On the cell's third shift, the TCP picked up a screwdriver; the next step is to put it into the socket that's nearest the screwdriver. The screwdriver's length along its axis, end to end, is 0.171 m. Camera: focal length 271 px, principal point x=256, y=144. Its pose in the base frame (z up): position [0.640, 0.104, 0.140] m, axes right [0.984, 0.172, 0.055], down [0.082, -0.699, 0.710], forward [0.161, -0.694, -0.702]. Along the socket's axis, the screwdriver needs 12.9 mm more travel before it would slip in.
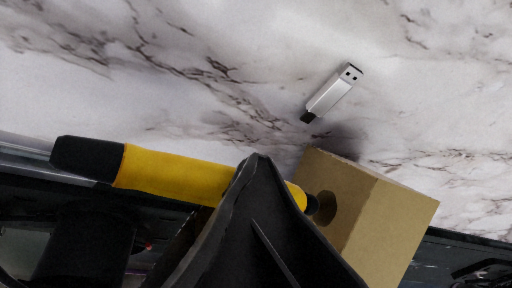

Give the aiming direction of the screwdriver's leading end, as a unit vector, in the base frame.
[0.89, -0.42, -0.14]
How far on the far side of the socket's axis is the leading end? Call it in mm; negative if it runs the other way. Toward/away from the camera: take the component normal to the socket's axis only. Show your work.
Leading end at x=314, y=205, socket at x=323, y=207
Gap along the axis ≈ 12.9 mm
Pushed straight in, it lands at x=331, y=210
Its miss has a component of 8.3 px toward the camera
Scale that way ≈ 1.14 px/mm
Offset = 8.3 / 1.14 = 7.3 mm
So: -7.3
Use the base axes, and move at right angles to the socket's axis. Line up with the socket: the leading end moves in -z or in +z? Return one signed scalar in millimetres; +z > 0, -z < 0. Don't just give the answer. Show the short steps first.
Move down in the image ≈ -0.4 mm, along [-0.21, -0.60, 0.77]
Move away from the camera ≈ 7.3 mm, along [-0.26, -0.73, -0.64]
z: -0.4 × 0.77 + 7.3 × -0.64 = -5.0 mm
So: -5.0
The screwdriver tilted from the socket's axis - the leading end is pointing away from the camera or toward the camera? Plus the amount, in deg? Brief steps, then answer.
If it were straight, the screwdriver would be seen about 52° from end-on
It's seen about 43° from end-on
Its tail end leans 52 - 43 = 9° toward the camera, so its leading end points away from the camera
So: Away, 9 deg
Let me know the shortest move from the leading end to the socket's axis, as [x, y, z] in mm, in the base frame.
[-1.8, -5.0, -5.0]
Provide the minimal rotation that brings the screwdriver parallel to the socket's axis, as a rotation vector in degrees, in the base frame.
[-3, -8, 6]
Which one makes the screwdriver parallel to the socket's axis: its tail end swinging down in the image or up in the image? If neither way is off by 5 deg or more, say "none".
none
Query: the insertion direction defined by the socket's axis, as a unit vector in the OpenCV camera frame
[0.87, 0.31, 0.38]
